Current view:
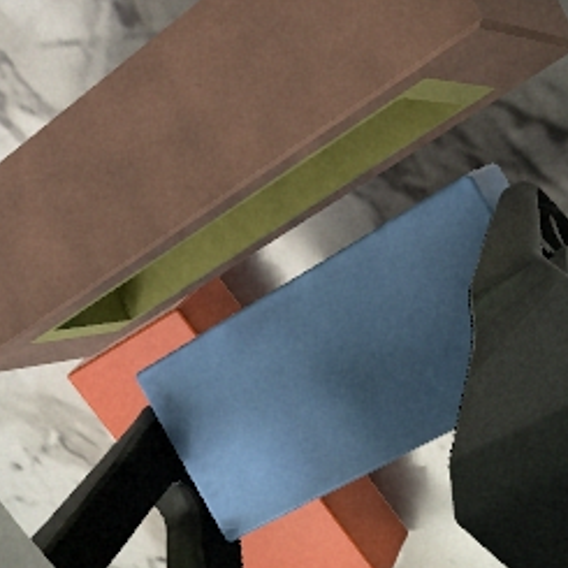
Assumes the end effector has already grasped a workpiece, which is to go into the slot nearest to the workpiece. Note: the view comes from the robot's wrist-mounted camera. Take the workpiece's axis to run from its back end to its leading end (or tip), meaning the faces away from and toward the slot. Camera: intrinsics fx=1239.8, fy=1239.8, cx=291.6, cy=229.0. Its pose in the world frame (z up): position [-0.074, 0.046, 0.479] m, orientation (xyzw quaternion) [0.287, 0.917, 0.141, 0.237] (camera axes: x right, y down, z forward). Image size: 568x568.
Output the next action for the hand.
Tilt the workpiece's back end 6° left and 9° toward the camera, pivoting on its leading end. Twist it 6° counterclockwise, as seen from its back end. Shift the workpiece 5.0 mm left and 20.9 mm toward the camera. Then slide it straight in.

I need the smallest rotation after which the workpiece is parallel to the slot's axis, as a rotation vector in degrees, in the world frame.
[11, 0, 0]

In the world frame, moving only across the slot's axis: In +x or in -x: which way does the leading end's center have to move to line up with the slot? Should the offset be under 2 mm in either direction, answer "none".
-x

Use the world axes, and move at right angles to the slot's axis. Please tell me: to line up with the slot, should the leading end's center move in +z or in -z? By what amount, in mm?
18.5 mm +z

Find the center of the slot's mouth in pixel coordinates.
(246, 224)

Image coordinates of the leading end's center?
(308, 271)

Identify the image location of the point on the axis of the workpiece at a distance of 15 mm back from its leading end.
(360, 363)

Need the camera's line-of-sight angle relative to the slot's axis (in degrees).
75

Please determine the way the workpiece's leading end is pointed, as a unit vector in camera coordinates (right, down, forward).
[-0.50, -0.86, 0.07]

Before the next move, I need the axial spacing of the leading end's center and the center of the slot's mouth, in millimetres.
4.5

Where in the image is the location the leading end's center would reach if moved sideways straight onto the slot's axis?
(260, 256)

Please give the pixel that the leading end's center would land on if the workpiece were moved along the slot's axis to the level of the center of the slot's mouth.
(295, 243)

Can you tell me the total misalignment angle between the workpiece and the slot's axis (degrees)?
11
